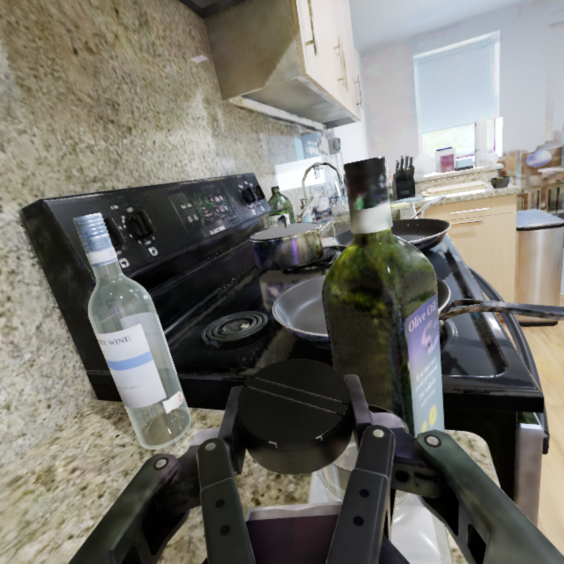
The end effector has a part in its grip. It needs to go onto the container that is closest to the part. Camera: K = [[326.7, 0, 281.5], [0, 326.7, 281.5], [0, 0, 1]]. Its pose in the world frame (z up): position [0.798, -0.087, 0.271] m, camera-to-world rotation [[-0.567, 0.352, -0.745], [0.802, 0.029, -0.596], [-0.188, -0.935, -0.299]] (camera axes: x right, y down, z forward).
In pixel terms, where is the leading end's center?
[297, 423]

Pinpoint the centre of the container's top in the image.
[361, 434]

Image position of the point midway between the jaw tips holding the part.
[295, 392]

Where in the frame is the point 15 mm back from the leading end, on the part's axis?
[293, 401]

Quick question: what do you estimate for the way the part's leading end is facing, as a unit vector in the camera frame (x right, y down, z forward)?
[0.14, 0.90, 0.41]

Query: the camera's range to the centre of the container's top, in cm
20.4 cm

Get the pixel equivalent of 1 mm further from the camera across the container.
1.4

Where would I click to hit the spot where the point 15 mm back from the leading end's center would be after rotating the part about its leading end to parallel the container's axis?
[291, 399]

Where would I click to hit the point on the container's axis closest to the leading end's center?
[357, 401]

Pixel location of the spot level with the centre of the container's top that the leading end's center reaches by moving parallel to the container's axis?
[304, 457]

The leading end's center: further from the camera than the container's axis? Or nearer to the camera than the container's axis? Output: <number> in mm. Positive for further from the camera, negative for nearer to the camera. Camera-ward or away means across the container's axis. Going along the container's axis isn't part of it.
-9.6

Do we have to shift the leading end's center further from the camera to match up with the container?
yes

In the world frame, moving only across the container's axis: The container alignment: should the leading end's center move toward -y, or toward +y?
+y

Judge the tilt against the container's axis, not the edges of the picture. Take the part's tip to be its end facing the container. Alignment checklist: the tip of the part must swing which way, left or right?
right

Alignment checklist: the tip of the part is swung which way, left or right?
left

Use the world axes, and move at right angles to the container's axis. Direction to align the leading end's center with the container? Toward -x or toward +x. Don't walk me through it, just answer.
-x

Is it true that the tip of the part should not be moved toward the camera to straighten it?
No

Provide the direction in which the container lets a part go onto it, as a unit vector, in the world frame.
[0.00, 0.00, -1.00]

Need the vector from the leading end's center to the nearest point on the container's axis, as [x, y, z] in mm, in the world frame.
[-26.5, 21.5, 0.0]
